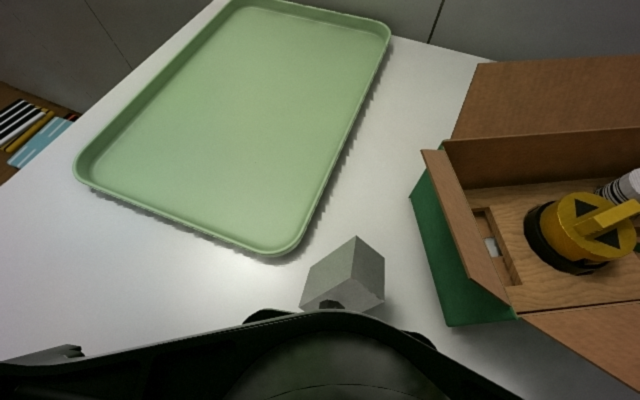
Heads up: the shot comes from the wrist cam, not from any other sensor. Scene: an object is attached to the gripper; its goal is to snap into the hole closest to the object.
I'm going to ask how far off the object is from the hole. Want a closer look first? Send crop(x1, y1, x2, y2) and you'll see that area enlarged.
crop(280, 250, 380, 350)
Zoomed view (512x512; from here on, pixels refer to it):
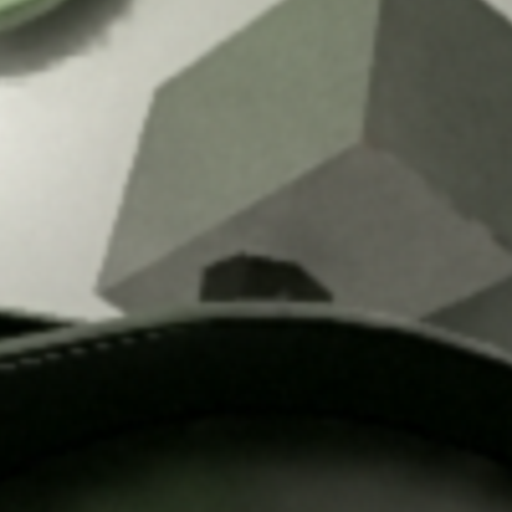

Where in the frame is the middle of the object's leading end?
(287, 293)

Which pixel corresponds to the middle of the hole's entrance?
(265, 298)

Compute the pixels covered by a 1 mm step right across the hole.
8.2

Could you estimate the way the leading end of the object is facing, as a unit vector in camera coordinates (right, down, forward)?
[0.22, -0.54, 0.81]

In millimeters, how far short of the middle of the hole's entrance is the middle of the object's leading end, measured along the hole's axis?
0.9 mm

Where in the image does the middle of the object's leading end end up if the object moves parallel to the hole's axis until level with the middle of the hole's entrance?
(288, 286)

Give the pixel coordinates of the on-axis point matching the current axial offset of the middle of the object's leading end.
(263, 304)

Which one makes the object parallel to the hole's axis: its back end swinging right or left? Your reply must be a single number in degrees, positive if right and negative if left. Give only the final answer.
2

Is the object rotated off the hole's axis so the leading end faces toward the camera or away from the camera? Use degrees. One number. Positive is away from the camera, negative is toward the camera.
1

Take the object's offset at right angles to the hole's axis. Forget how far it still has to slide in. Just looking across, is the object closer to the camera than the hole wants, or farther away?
closer

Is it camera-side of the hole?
Yes.
